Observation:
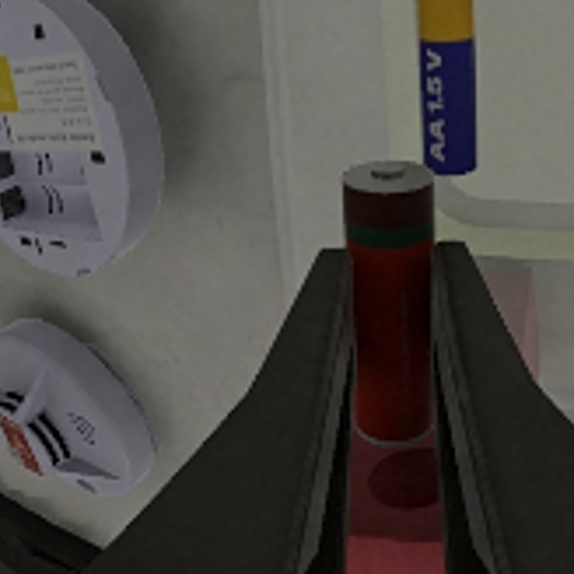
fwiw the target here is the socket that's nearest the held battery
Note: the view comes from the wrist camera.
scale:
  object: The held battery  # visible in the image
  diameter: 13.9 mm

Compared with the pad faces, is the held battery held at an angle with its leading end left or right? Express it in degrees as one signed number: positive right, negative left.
0.3
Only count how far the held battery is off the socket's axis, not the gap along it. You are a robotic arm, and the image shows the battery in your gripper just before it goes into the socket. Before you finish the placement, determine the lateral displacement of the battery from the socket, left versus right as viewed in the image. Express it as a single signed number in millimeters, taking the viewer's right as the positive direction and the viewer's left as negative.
-1.3 mm
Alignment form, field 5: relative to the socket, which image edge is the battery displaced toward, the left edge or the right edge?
Left edge
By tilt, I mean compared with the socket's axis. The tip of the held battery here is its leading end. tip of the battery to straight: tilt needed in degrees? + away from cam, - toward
-2.3°
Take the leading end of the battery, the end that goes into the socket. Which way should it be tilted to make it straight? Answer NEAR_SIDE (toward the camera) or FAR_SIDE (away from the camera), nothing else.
NEAR_SIDE
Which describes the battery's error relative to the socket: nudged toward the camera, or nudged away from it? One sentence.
It's nudged away from the camera.
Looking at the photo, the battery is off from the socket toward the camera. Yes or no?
No
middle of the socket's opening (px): (413, 477)
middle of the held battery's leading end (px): (394, 422)
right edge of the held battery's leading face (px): (433, 418)
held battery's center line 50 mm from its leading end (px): (388, 168)
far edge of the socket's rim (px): (407, 449)
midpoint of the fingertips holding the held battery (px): (392, 266)
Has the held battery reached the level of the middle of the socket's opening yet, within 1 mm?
no
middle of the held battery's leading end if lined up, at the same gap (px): (404, 433)
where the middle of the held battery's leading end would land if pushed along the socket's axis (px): (404, 466)
